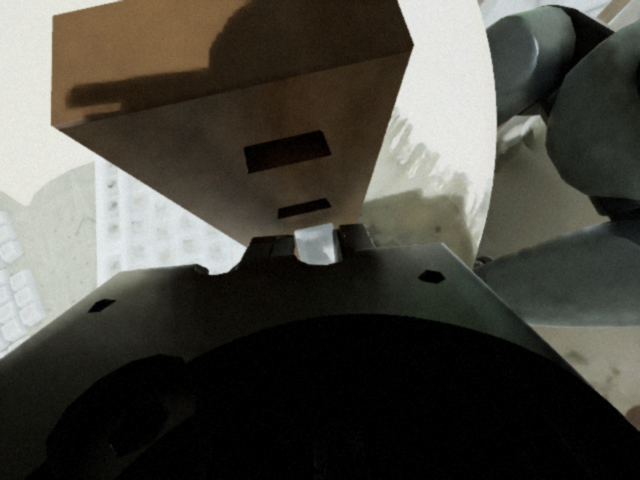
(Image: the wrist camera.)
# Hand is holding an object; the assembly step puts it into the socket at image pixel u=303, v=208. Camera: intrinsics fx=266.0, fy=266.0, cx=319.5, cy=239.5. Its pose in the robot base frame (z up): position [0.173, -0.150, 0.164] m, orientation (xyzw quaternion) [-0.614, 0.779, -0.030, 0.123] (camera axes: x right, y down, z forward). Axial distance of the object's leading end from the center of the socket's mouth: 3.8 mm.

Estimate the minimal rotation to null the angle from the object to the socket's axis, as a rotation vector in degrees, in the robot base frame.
[0, 25, 3]
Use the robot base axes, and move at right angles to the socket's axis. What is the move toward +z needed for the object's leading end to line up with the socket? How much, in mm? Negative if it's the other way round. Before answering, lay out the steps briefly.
Move to the right ≈ -1.9 mm, along [0.00, -0.99, -0.13]
Move away from the viewer ≈ -13.3 mm, along [0.00, 0.13, -0.99]
z: -1.9 × -0.13 + -13.3 × -0.99 = 13.4 mm
=> 13.4
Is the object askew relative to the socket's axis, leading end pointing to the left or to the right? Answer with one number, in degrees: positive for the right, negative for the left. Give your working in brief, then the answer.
Leading end at (313, 227)
10 mm back along its center line: (318, 251)
If it were straight, that would be at (318, 252)
The difference has a component of 0.0 px to the right
At about 2.52 px/mm, that's 0.0 / 2.52 = 0.0 mm
Its rear end leans asin(0.0 / 10) = 0° that way
=> 0
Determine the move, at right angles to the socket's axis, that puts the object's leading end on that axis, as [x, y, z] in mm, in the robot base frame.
[0.0, 0.2, 13.5]
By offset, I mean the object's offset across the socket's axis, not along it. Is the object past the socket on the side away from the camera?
Yes
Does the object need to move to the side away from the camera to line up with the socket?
No
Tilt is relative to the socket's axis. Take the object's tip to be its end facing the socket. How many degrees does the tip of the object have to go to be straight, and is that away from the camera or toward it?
26°, away from the camera
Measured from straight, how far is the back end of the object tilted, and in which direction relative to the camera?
26°, away from the camera
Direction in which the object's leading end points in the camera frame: [-0.21, -0.95, -0.21]
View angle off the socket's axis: 69°
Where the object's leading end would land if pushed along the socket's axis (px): (311, 218)
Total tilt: 26°
